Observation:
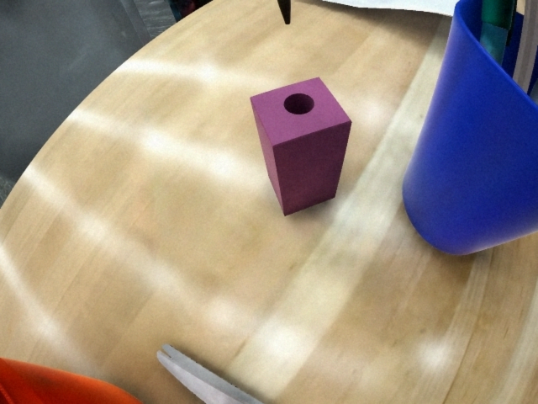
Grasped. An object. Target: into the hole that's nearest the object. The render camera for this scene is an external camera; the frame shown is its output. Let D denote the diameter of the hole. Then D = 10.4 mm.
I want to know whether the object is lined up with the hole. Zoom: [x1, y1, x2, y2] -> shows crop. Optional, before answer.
[210, 0, 380, 170]
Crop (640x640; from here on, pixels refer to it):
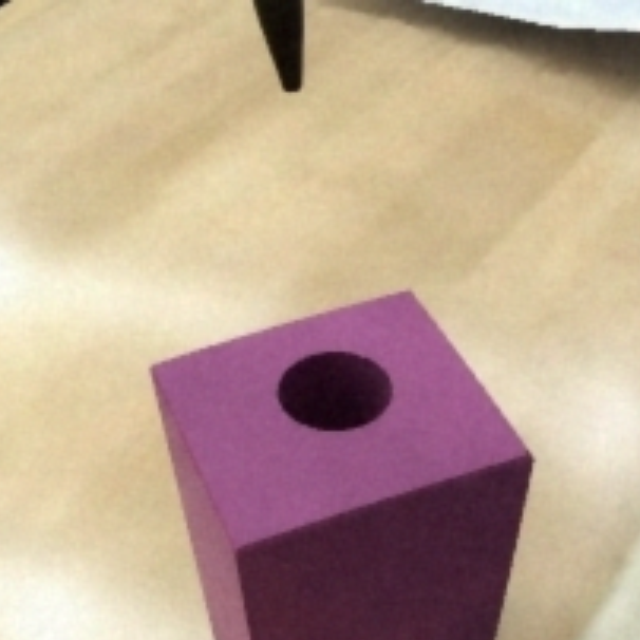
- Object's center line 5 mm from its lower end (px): (284, 37)
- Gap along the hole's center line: 25.5 mm
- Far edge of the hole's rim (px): (332, 351)

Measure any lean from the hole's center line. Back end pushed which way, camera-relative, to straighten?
Away from the camera.

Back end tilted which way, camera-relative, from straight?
Toward the camera.
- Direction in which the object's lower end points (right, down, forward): [0.17, 0.32, 0.93]
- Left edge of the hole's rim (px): (276, 392)

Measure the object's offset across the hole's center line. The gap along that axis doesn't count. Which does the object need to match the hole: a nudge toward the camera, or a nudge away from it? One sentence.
It needs a nudge toward the camera.

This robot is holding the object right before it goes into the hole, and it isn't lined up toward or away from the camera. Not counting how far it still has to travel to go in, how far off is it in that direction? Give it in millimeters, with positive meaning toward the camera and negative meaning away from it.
-10.6 mm

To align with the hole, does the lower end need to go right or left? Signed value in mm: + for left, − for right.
-1.9

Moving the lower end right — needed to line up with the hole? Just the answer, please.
Yes
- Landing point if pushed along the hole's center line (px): (310, 316)

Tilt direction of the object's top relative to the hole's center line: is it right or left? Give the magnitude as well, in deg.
Left, 3°
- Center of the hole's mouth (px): (334, 389)
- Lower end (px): (292, 87)
